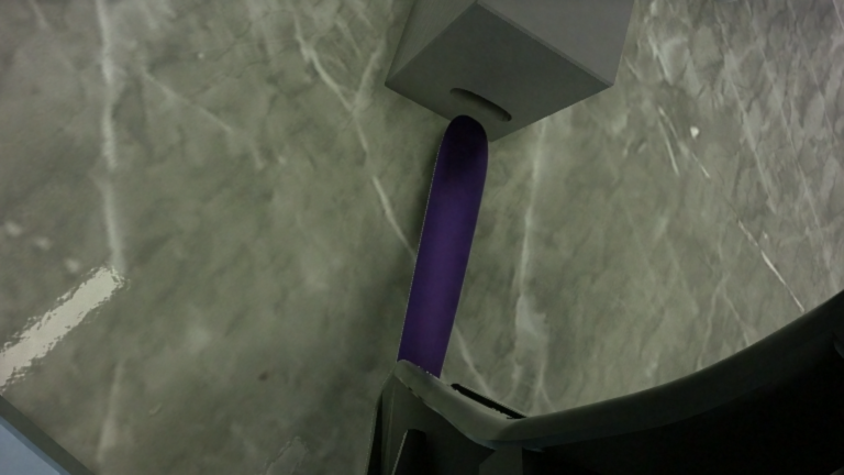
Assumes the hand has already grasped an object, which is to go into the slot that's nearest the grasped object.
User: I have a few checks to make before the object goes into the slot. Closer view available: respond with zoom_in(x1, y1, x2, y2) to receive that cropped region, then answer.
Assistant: zoom_in(330, 0, 620, 290)
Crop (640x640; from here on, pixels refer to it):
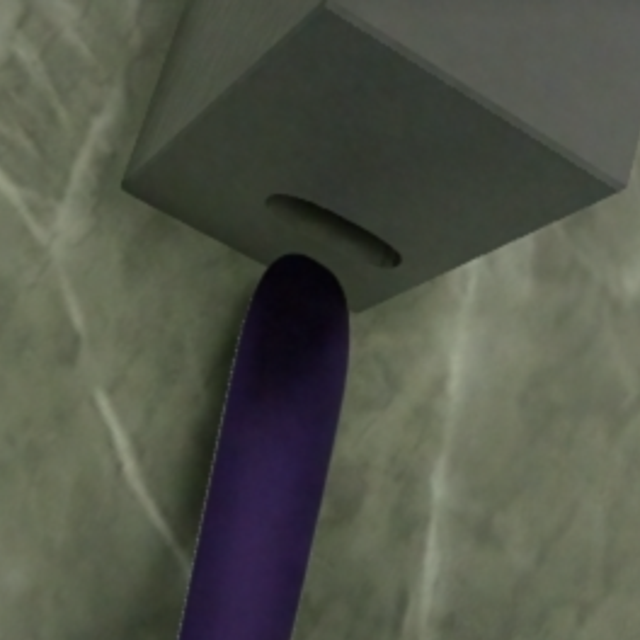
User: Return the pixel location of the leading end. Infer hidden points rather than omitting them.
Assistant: (312, 264)
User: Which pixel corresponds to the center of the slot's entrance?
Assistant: (334, 232)
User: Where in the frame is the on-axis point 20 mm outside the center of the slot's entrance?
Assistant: (296, 355)
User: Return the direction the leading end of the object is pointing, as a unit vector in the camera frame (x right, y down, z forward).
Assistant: [0.21, -0.87, 0.45]
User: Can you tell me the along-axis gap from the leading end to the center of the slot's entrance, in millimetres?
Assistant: 4.6 mm
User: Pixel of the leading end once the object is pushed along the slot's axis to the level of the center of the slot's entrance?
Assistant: (321, 236)
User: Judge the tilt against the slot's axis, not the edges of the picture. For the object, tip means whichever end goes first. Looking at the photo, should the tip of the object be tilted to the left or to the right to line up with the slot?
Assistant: To the right.
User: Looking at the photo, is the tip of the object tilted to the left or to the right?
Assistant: To the left.
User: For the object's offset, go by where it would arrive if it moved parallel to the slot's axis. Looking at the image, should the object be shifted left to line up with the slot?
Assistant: No
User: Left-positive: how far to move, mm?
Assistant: -1.7 mm
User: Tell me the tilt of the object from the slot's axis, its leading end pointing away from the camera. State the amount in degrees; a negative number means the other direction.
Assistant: 12.2
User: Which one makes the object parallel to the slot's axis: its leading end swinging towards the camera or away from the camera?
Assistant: Towards
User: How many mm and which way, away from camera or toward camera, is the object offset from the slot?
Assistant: 2.6 mm away from the camera.
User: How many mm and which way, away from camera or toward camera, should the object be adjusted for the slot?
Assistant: 2.6 mm toward the camera.
